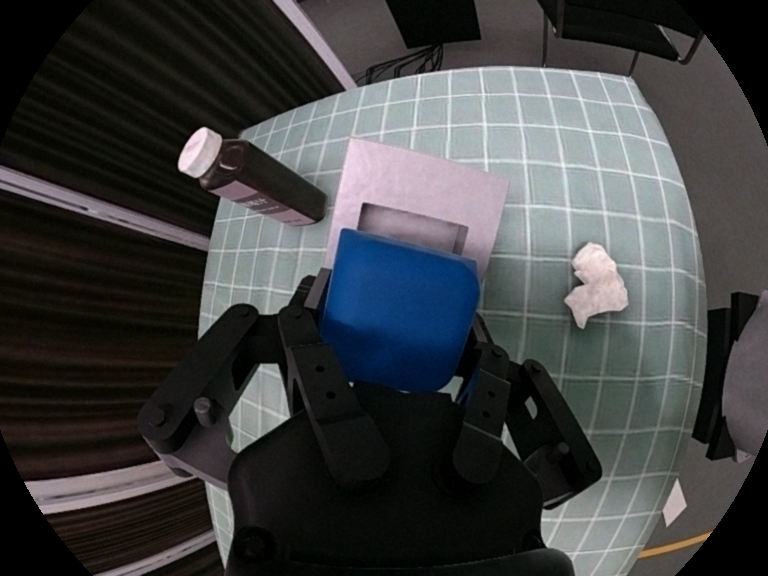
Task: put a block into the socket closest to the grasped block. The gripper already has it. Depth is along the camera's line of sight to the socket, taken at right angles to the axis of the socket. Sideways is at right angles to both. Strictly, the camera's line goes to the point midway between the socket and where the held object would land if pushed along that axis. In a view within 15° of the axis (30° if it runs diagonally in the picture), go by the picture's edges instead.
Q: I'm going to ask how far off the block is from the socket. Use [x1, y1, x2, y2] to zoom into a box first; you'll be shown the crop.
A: [260, 110, 580, 430]
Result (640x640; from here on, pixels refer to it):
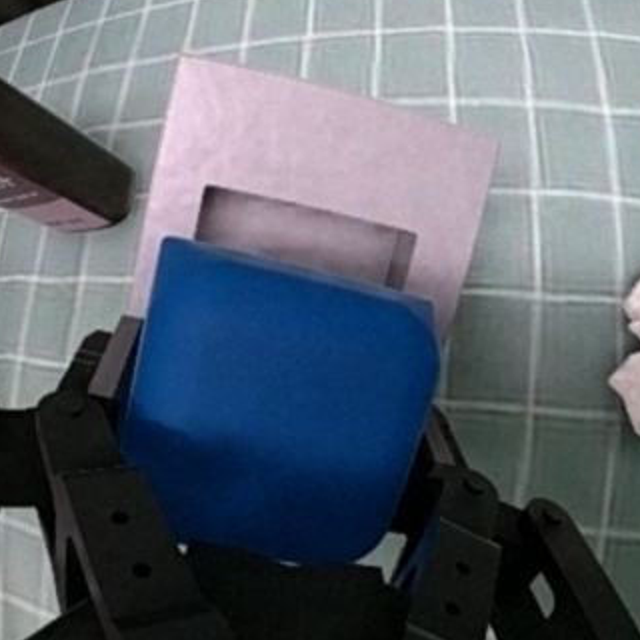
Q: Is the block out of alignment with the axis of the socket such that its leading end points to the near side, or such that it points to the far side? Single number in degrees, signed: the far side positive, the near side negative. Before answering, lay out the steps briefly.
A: If it were straight, the block would be seen about 22° from end-on
It's seen about 14° from end-on
Its tail end leans 22 - 14 = 8° to the near side, so its leading end points to the far side
So: 8
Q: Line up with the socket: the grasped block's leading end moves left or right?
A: right
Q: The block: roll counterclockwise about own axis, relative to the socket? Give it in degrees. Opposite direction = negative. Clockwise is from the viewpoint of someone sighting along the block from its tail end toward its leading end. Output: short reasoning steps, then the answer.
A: Across its leading end, its midline runs from (149, 345) to (360, 391)
Matched to the socket, that would run from (148, 348) to (361, 388)
So it's rolled about 2° clockwise
So: -2
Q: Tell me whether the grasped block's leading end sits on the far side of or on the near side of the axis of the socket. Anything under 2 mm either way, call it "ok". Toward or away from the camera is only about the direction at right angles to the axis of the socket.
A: far side
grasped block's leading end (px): (257, 369)
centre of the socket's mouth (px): (290, 314)
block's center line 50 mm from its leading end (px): (278, 425)
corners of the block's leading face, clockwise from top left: (173, 235), (388, 288), (332, 487), (129, 448)
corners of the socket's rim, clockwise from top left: (204, 183), (418, 233), (361, 427), (164, 395)
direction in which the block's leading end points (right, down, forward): [-0.07, -0.20, 0.98]
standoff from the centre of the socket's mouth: 18.7 mm
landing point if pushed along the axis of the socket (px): (251, 348)
